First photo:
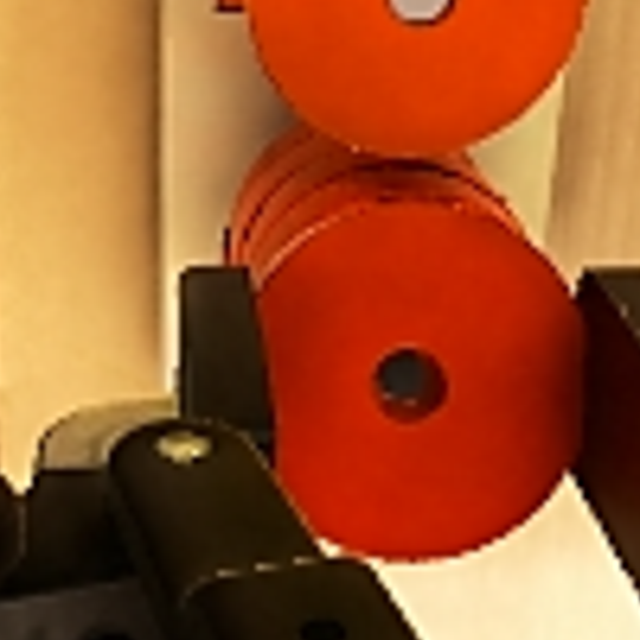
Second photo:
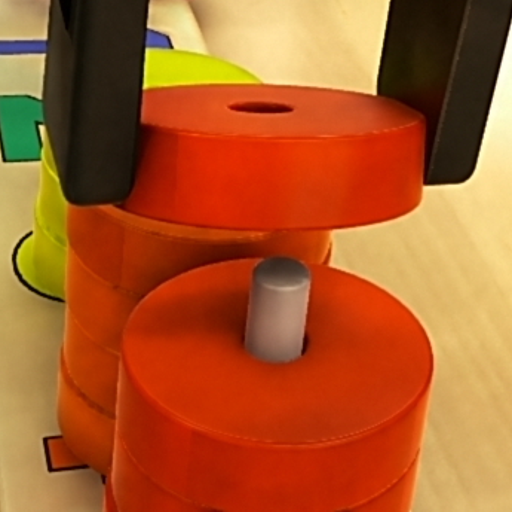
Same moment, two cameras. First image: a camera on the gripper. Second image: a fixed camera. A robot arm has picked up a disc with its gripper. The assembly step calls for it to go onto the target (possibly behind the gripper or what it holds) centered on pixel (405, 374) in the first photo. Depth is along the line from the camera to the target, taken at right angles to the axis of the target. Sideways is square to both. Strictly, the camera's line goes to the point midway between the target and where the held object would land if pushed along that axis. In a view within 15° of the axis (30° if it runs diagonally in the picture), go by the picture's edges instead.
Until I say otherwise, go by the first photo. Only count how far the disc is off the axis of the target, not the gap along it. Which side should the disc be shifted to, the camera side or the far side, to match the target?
The far side, 3.9 mm.

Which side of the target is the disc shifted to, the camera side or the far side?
The camera side, 3.9 mm.

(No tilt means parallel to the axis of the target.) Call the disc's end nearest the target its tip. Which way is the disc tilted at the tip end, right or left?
Left

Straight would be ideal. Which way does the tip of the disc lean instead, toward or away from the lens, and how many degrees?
Away from the lens, 16.9°
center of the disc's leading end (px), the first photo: (397, 376)
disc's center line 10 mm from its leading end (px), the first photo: (415, 384)
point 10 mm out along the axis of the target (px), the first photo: (418, 411)
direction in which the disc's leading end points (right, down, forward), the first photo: [-0.06, -0.10, 0.99]
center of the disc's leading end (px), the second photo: (262, 195)
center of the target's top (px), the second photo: (281, 270)
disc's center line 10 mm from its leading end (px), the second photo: (266, 109)
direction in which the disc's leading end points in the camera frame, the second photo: [-0.06, 1.00, 0.06]
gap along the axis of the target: 8.2 mm
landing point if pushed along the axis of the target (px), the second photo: (255, 256)
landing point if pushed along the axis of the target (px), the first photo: (387, 347)

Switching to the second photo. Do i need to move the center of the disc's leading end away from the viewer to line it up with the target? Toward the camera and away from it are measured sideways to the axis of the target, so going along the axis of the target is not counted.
no
